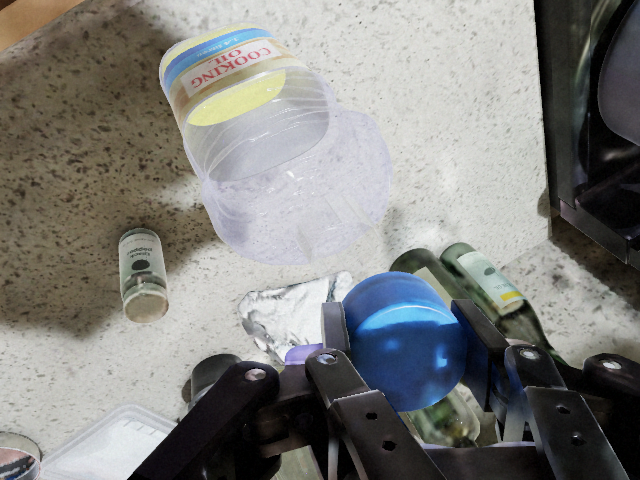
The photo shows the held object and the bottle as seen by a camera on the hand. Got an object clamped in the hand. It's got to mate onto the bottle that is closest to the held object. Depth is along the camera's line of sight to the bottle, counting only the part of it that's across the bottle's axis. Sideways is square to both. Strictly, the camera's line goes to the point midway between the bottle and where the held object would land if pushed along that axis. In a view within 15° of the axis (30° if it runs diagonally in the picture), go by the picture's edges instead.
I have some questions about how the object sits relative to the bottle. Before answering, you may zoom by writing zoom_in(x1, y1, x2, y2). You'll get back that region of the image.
zoom_in(200, 120, 470, 390)
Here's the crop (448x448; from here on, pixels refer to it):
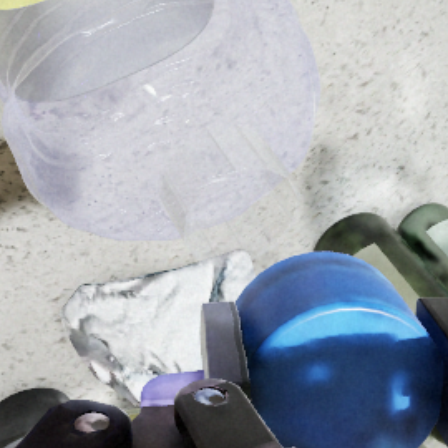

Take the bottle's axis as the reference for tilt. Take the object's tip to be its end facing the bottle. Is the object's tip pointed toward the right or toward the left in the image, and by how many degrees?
Toward the right, 5°

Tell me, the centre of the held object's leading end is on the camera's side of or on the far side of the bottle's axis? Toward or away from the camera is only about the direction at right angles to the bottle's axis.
Camera's side

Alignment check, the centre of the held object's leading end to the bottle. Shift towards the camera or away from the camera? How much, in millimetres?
Away, 6 mm

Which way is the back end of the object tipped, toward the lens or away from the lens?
Toward the lens

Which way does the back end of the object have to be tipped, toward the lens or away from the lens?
Away from the lens

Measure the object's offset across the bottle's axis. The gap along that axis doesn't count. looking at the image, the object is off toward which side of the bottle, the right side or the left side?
the left side

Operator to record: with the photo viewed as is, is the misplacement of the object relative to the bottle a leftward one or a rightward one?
Leftward

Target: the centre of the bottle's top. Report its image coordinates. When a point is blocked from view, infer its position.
[243, 218]

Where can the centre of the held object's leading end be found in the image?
[314, 333]

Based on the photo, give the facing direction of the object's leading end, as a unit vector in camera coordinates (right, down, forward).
[-0.07, -0.33, 0.94]

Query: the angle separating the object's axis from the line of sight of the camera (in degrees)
32 degrees

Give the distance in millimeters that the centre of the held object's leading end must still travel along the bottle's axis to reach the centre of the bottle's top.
48 mm

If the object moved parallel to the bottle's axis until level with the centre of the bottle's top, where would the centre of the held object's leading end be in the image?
[233, 208]
